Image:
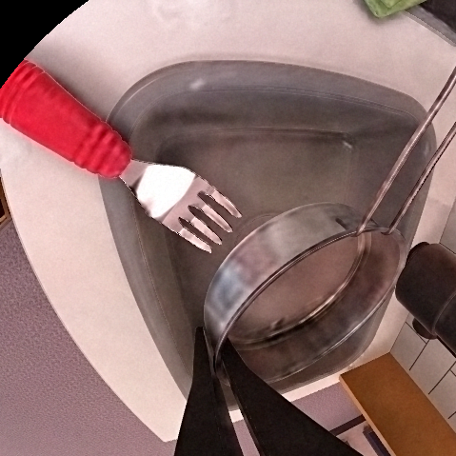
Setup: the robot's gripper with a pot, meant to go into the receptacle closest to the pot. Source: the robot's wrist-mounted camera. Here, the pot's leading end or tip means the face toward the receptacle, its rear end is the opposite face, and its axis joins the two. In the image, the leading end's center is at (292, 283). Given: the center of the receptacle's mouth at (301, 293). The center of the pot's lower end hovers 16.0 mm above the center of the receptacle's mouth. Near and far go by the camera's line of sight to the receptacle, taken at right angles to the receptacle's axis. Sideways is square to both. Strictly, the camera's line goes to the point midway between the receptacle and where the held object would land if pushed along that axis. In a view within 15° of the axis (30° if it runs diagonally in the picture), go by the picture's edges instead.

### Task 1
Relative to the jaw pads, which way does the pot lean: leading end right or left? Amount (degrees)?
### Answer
9 degrees left

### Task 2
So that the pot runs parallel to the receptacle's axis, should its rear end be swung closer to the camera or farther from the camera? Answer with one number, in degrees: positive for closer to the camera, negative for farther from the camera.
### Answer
14

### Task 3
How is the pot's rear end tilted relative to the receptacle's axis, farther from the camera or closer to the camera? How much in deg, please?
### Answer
14 degrees farther

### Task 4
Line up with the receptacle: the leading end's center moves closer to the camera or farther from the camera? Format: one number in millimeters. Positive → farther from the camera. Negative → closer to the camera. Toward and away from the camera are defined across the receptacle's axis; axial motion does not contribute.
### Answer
28.0
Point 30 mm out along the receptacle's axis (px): (326, 327)
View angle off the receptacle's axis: 48 degrees
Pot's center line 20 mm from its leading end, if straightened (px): (311, 309)
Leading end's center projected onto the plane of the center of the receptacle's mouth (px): (279, 266)
